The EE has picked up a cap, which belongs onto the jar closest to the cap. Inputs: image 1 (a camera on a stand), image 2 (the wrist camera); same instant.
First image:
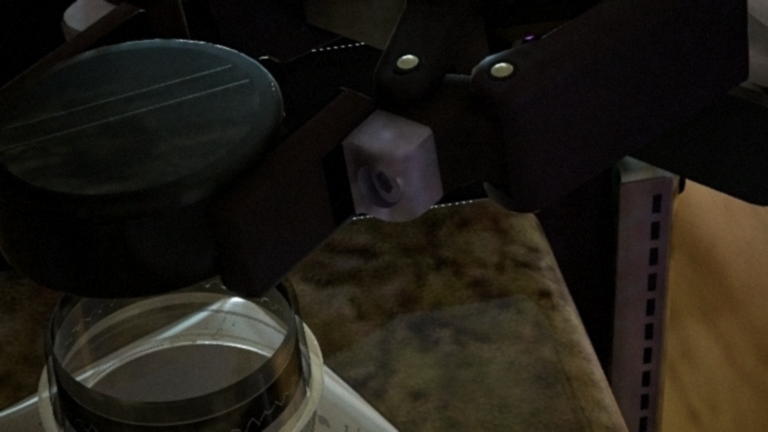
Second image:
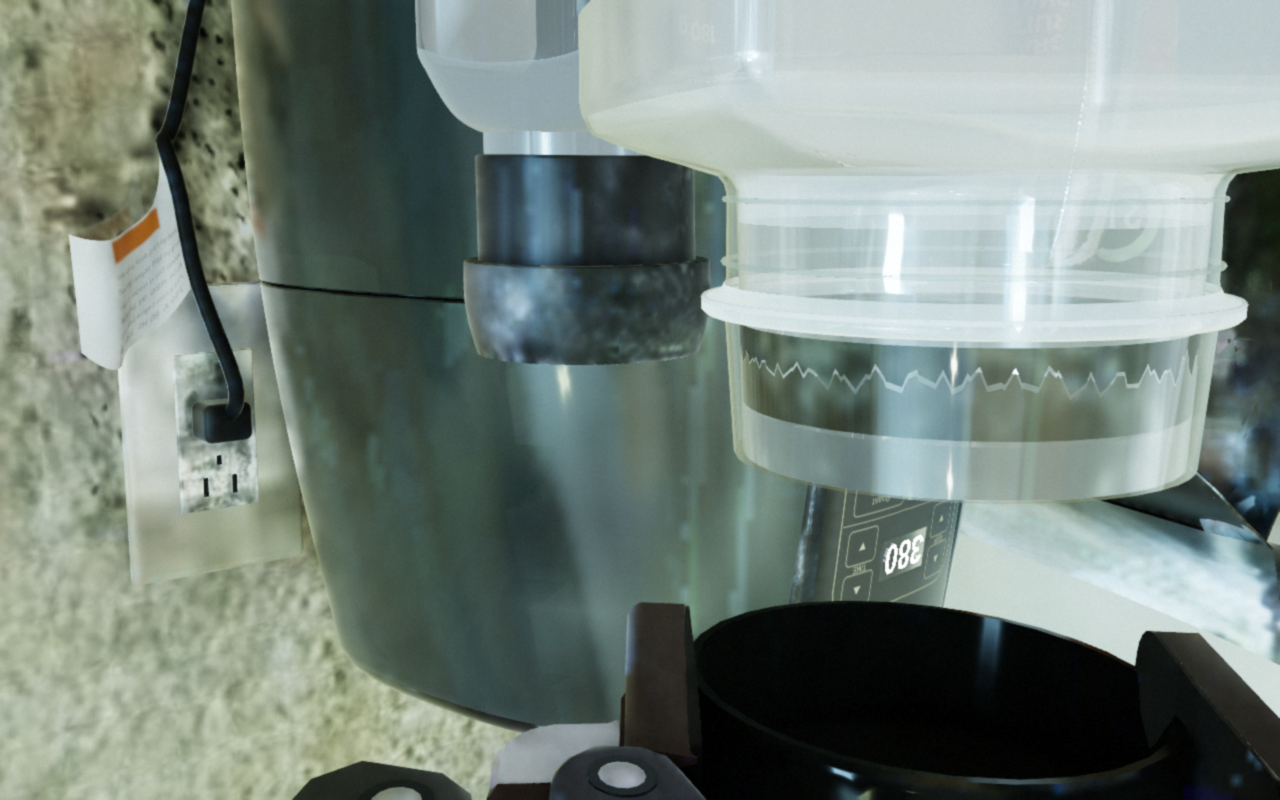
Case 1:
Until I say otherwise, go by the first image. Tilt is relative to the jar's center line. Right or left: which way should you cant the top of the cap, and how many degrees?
Right, 3 degrees
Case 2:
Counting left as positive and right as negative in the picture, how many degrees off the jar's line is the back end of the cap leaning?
3°
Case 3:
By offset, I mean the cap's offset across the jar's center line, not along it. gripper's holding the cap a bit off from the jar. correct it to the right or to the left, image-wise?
to the right
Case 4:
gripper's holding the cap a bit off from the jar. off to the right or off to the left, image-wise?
to the left
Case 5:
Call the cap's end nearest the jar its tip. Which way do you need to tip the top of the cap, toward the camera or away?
toward
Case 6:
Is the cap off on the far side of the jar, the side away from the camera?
Yes
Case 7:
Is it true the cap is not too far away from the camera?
No
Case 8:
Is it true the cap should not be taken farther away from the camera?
Yes
